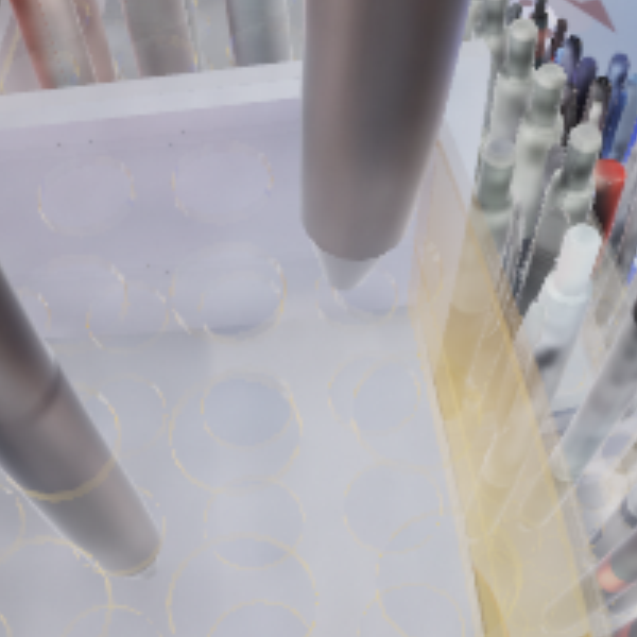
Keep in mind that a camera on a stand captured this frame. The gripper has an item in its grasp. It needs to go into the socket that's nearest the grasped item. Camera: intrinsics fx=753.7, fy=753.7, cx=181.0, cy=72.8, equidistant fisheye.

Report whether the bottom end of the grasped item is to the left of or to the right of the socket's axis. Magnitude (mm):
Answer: left, 5 mm
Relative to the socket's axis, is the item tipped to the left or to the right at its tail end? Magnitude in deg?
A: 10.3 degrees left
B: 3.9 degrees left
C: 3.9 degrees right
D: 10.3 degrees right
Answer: C
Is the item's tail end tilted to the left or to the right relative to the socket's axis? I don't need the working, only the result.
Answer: right
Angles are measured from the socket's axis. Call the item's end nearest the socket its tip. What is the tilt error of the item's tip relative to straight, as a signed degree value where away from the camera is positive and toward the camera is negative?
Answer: +9.7°
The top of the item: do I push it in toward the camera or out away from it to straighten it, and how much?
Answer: Out away from the camera, 9.7 degrees
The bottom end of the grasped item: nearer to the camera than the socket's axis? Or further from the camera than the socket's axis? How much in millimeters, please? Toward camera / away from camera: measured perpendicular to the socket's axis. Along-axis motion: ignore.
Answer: nearer, 4 mm
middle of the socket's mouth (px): (387, 267)
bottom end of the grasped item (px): (343, 278)
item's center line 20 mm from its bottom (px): (363, 167)
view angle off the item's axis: 27.6 degrees
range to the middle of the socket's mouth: 8.4 cm
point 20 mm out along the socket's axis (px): (401, 131)
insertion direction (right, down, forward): [0.12, 0.80, 0.59]
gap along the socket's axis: 2 mm
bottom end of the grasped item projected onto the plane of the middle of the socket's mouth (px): (342, 292)
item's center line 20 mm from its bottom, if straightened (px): (349, 136)
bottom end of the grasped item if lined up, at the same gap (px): (388, 253)
